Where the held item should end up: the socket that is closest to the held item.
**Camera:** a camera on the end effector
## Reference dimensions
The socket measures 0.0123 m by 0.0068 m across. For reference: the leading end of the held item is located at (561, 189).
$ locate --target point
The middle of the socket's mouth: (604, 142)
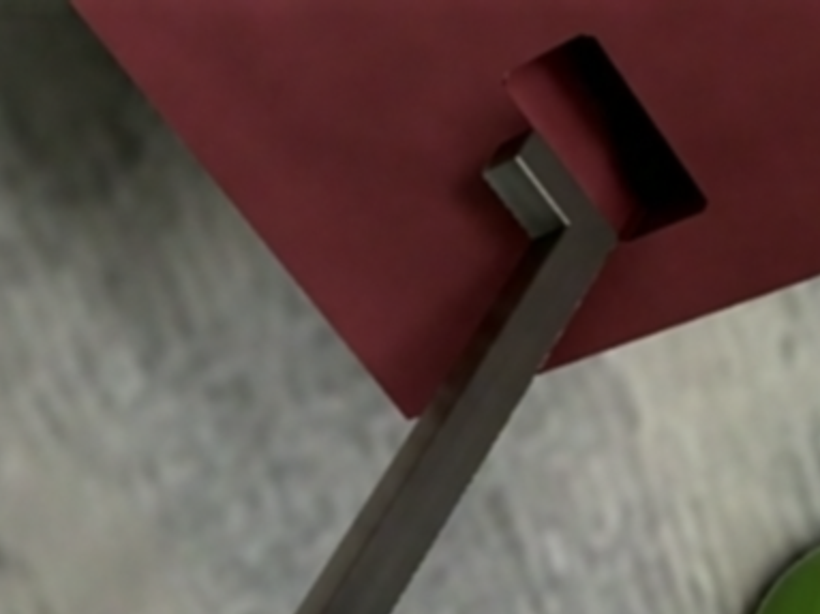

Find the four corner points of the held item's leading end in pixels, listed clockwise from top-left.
(499, 142), (537, 123), (623, 236), (584, 253)

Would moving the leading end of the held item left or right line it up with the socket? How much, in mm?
1 mm right

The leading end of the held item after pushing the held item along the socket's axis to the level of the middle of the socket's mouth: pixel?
(564, 185)

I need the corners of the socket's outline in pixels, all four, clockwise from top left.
(497, 77), (589, 29), (712, 208), (618, 245)

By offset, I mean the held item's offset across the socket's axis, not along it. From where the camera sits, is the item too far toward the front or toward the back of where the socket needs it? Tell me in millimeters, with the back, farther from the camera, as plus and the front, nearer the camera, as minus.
+4 mm

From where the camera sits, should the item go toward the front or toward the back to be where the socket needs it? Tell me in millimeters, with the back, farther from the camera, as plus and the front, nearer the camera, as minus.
-4 mm

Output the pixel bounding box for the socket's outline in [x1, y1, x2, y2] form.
[497, 29, 712, 245]

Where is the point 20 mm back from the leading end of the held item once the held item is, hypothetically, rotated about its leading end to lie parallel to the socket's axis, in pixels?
(411, 418)

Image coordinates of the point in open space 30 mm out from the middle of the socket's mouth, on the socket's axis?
(367, 506)

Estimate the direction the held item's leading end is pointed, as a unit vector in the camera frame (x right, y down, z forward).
[0.48, -0.75, 0.45]

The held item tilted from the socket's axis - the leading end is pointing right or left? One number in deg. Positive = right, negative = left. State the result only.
-1

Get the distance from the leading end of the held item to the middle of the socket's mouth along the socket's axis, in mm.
0

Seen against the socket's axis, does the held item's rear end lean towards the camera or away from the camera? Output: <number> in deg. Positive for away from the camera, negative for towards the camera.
0

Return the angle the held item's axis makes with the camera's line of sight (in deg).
44
